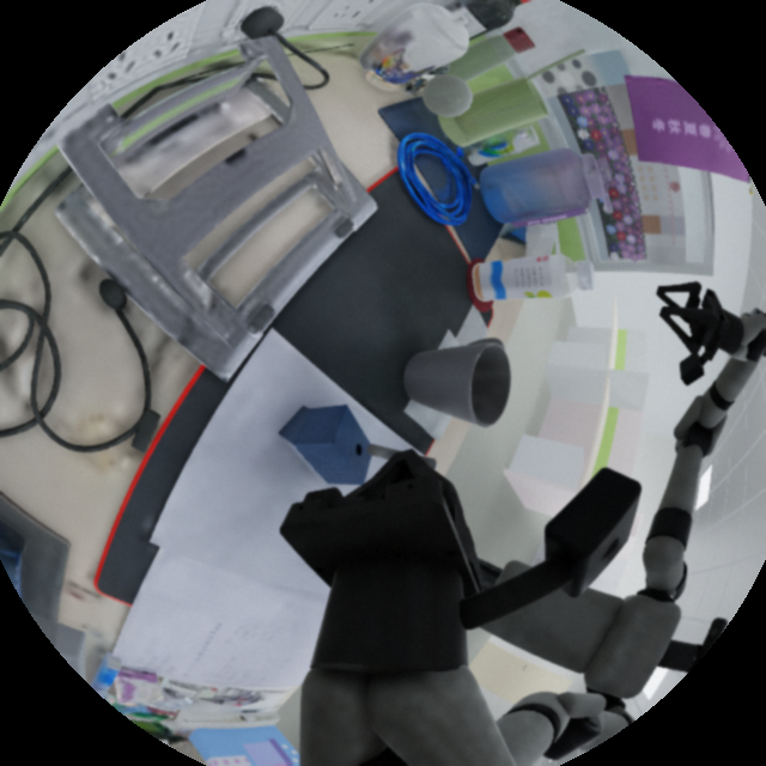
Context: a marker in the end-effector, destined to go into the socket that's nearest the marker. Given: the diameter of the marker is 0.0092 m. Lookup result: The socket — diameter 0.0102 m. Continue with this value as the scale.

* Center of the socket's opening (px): (358, 449)
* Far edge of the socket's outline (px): (361, 449)
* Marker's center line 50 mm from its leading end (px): (416, 461)
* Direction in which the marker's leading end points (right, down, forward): [-0.64, 0.01, 0.77]
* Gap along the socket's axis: 9.8 mm
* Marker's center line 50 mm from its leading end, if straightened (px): (431, 445)

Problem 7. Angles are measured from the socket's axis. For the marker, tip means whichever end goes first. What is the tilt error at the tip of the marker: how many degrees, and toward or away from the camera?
27° away from the camera

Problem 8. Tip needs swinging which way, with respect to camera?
Toward the camera.

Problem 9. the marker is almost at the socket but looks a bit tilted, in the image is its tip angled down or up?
its tip is angled up.

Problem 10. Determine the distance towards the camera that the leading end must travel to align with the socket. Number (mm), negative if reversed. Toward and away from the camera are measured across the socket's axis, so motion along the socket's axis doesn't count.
2.7

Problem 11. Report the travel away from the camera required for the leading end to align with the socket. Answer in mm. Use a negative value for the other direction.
-2.7
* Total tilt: 29 degrees
